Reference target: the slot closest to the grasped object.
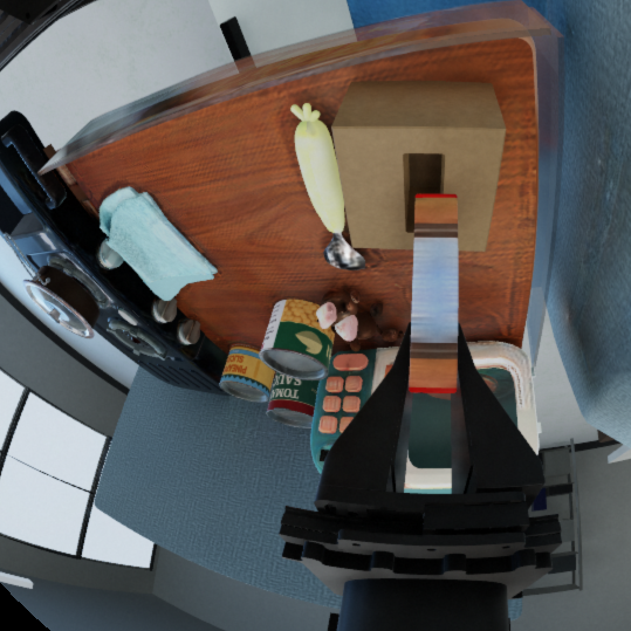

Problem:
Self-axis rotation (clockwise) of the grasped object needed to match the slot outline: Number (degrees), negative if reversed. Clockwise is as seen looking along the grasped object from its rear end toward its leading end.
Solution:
1
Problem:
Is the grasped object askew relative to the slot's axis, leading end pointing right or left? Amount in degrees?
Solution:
0°
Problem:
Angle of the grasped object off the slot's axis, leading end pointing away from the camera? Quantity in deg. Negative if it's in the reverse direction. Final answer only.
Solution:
-25
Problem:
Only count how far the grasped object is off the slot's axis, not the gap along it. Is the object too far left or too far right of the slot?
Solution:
right
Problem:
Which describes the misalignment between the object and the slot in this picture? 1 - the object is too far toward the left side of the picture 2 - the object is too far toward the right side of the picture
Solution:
2
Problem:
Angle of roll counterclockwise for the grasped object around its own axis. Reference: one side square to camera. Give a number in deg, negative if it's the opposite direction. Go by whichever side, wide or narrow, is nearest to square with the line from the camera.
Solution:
0
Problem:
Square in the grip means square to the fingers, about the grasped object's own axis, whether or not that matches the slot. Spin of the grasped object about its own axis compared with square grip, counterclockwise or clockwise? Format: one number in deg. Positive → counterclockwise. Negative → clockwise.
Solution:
1
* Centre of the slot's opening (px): (423, 196)
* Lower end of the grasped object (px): (436, 215)
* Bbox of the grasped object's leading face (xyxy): [415, 192, 457, 233]
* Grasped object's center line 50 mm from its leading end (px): (434, 327)
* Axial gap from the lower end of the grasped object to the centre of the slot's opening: 1.29 cm
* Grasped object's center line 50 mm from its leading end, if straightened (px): (435, 310)
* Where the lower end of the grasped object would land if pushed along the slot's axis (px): (436, 196)
